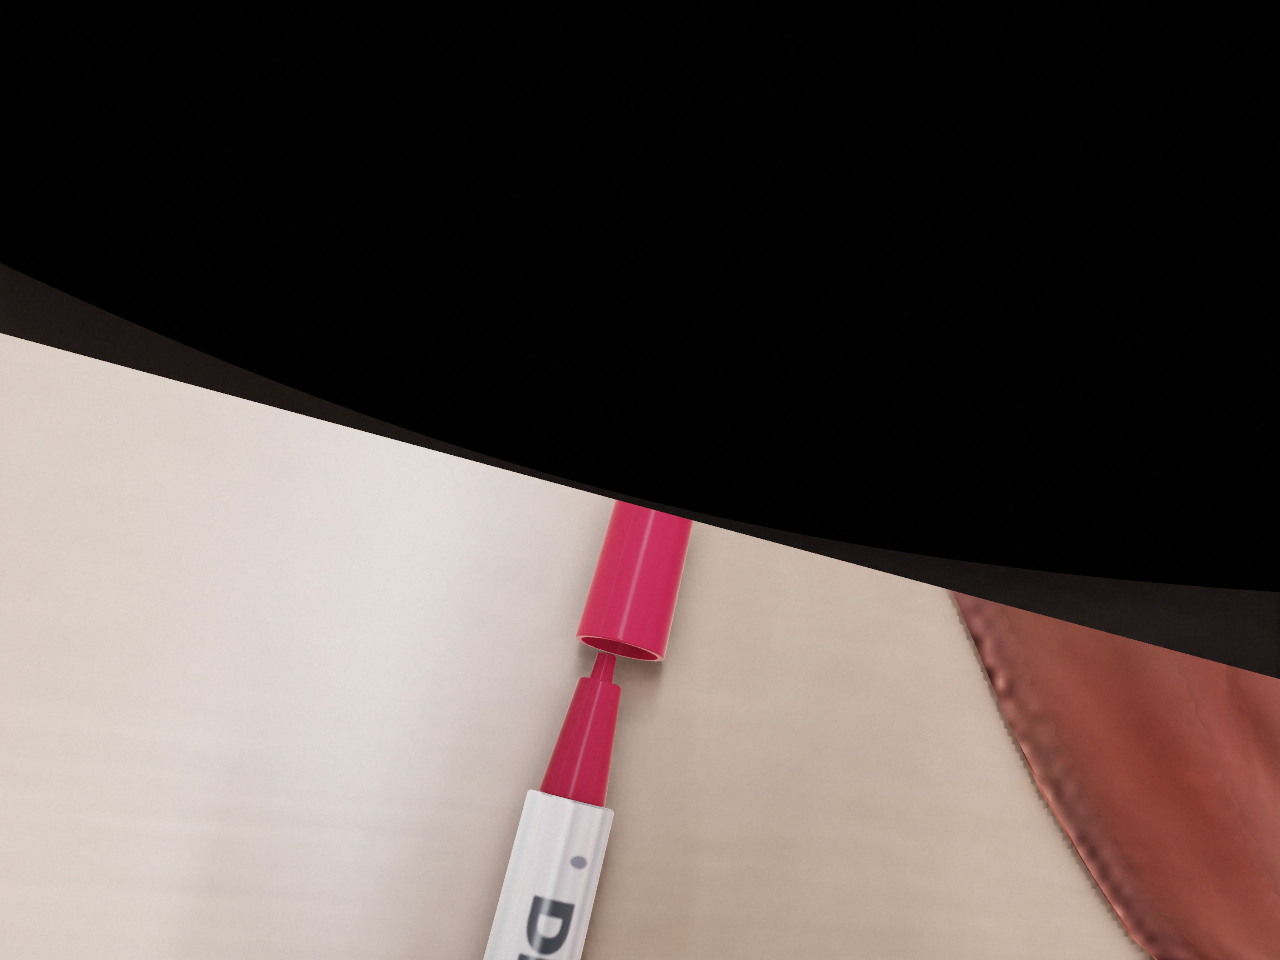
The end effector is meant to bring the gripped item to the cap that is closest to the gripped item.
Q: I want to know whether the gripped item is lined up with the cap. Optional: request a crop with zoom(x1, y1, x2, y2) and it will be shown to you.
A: zoom(500, 580, 750, 830)
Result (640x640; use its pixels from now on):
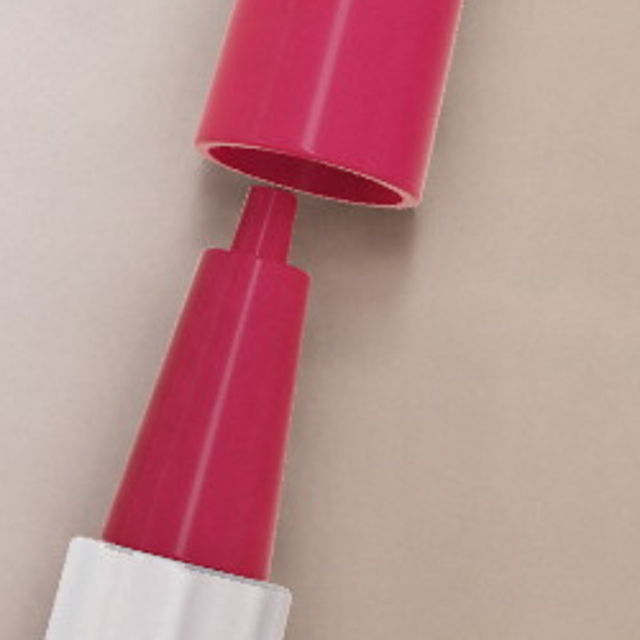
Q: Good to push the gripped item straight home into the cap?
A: Yes. It's lined up and straight, so push it straight in.
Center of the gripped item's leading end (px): [274, 191]
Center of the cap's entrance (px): [305, 176]
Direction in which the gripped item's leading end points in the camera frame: [0.23, -0.91, 0.34]
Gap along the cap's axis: 0.14 cm
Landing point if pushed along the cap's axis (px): [279, 173]
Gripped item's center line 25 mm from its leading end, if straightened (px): [182, 552]
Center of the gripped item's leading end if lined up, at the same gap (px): [300, 194]
